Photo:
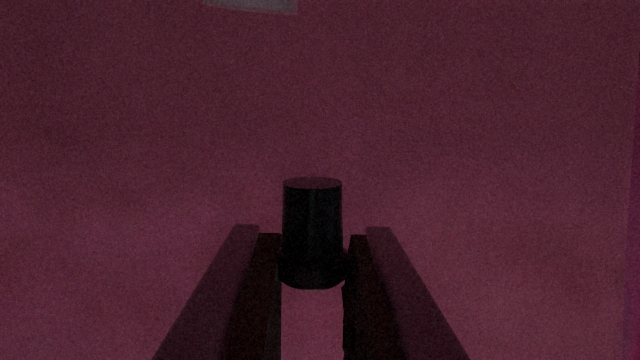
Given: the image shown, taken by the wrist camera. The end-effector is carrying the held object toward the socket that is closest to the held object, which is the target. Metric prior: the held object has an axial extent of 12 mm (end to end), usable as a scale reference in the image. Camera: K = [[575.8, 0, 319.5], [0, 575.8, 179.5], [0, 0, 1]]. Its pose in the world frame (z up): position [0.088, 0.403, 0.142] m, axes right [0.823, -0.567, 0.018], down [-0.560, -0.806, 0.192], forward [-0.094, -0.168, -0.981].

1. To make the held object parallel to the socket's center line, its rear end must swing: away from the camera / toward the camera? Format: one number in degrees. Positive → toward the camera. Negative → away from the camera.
-1
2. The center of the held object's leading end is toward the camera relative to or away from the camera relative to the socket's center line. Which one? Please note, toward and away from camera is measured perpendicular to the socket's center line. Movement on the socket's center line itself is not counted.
away
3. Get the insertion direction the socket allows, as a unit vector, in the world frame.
[0.64, 0.76, 0.03]
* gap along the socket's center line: 18.4 mm
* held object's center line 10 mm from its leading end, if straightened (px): (304, 263)
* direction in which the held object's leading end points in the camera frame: [0.00, -0.98, -0.20]
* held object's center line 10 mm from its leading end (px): (312, 264)
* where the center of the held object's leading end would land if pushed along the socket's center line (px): (328, 19)
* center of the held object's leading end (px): (312, 182)
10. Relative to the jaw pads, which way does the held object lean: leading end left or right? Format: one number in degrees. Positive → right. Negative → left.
-1
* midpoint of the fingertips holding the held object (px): (310, 306)
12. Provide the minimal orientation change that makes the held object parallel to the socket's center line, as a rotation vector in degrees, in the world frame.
[1, -1, -5]
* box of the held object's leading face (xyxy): [282, 176, 342, 189]
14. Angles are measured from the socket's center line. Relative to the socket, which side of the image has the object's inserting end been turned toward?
Left
